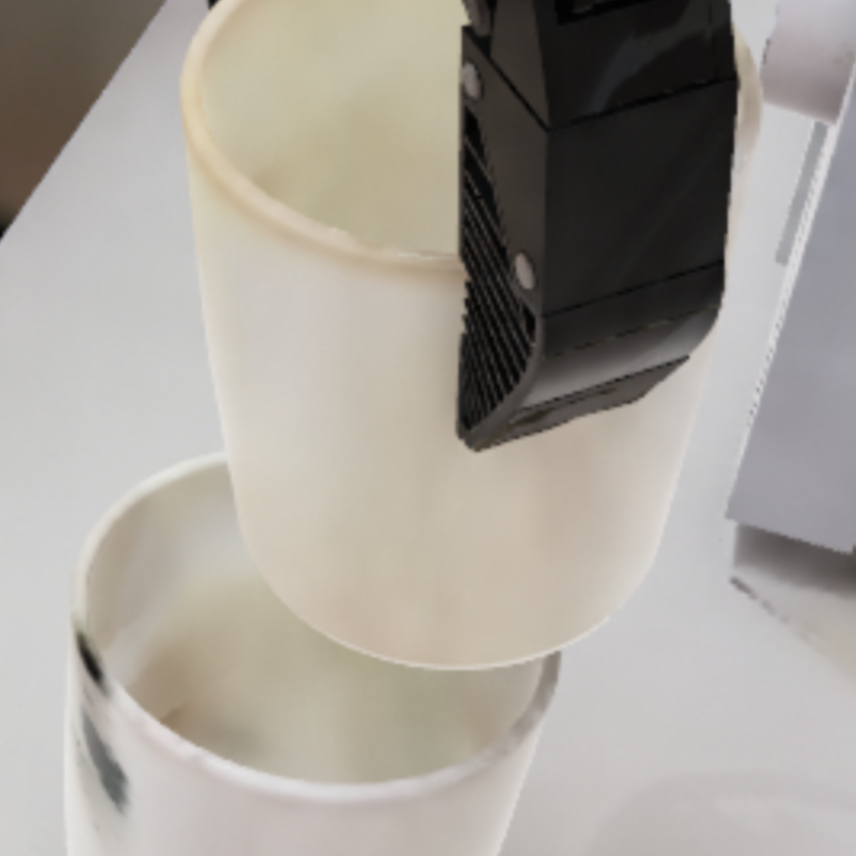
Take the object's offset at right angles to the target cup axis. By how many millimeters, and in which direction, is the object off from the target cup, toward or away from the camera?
7.5 mm away from the camera
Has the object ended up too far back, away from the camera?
Yes
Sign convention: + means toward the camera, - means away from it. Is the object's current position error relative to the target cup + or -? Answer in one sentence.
The error is -.
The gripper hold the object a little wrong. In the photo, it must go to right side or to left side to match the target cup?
Left side
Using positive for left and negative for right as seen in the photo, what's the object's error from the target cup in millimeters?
-18.2 mm
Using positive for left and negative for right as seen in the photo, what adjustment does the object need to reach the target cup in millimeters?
+18.2 mm
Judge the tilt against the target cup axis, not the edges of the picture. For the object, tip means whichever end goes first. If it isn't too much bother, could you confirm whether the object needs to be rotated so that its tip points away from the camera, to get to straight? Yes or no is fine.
No
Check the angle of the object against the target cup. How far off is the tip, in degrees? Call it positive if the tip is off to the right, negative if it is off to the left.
+7°
